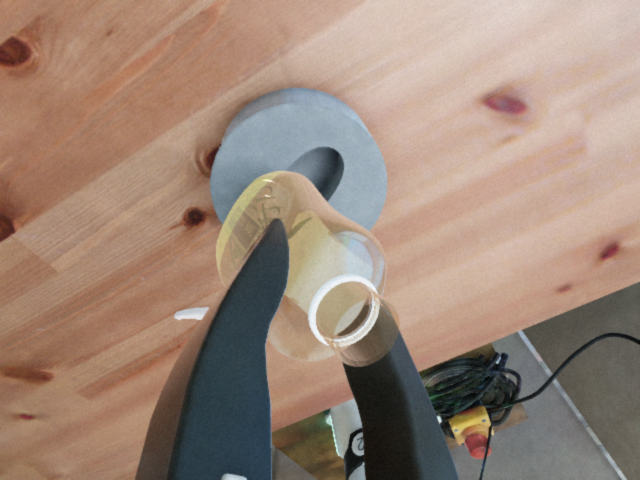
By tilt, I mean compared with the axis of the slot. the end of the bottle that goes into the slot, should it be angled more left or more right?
right

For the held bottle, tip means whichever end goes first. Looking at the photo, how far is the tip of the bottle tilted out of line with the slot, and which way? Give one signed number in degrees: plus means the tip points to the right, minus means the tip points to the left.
-16°

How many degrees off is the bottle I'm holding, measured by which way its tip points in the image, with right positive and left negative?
-16°

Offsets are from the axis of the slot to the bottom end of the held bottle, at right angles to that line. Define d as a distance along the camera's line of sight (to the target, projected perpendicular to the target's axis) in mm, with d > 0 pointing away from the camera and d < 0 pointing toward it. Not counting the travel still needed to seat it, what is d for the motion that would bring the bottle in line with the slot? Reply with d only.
-7.4

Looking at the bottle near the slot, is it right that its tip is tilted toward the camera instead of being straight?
No

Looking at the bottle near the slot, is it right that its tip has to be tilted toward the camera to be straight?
Yes

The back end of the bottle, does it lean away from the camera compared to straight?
No

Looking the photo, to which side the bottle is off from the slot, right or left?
Left

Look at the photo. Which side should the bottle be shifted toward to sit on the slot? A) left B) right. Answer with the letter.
B
